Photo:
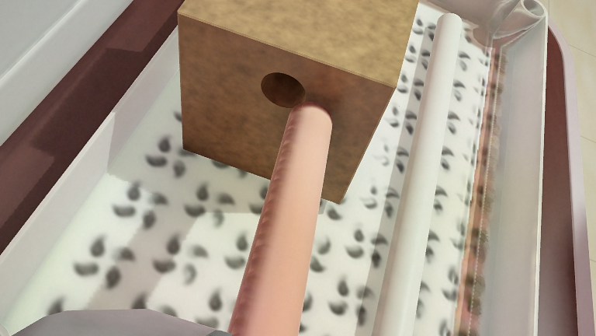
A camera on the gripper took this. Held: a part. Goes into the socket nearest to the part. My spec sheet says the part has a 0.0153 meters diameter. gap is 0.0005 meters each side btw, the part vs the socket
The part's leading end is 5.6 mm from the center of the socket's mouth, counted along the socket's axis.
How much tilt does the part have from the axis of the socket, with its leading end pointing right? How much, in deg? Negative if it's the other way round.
-4

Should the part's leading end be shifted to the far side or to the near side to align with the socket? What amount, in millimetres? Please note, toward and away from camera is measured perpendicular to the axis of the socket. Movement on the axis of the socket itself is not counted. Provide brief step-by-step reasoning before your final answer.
Leading end at [310, 120], socket at [283, 90]
Gap along the axis ≈ 5.6 mm
Pushed straight in, it lands at [315, 109]
Its miss has a component of 4.3 px to the far side
Scale that way ≈ 1.95 px/mm
Offset = 4.3 / 1.95 = 2.2 mm
Final answer: near side, 2.2 mm

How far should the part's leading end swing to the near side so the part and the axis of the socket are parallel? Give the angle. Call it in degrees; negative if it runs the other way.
15

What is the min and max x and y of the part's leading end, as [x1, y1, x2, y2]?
[288, 101, 332, 138]

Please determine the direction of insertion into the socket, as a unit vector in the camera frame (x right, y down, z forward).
[0.29, -0.77, 0.58]

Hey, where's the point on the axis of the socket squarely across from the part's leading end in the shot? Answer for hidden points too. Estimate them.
[278, 102]

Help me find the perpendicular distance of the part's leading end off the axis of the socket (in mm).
12.9 mm
